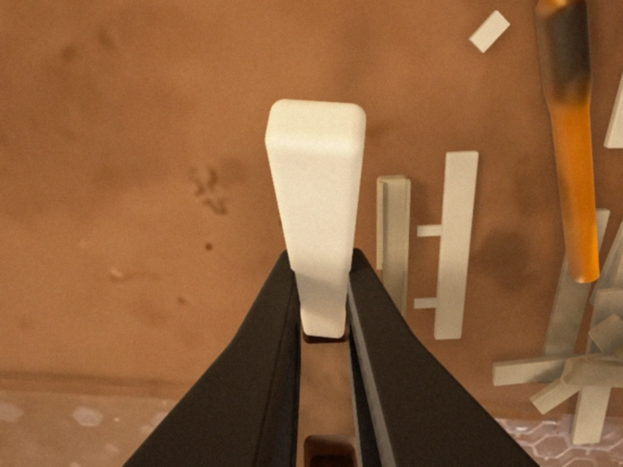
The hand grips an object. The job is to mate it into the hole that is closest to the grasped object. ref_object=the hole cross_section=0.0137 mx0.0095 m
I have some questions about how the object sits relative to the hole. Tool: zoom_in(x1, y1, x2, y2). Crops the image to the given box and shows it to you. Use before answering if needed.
zoom_in(270, 230, 400, 360)
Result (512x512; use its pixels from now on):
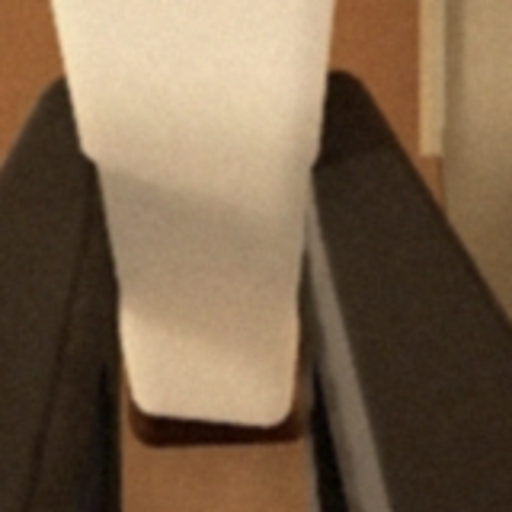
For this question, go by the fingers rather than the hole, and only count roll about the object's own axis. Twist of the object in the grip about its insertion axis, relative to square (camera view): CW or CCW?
CW
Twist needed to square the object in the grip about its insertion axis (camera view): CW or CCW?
CCW
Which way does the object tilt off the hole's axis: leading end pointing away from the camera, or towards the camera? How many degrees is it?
Away, 8°
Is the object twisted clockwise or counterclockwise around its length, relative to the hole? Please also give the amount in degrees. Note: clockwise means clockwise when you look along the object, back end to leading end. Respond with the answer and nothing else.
Clockwise, 8°
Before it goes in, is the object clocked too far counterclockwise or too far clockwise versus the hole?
clockwise
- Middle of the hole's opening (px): (220, 383)
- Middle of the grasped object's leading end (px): (214, 375)
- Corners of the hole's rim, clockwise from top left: (126, 327), (308, 320), (317, 442), (128, 448)
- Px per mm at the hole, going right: 13.5
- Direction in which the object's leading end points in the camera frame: [0.04, 0.43, 0.90]
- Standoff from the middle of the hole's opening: 0.8 mm
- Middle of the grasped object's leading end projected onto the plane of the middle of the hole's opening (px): (214, 379)
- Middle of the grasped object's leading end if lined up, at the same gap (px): (219, 379)
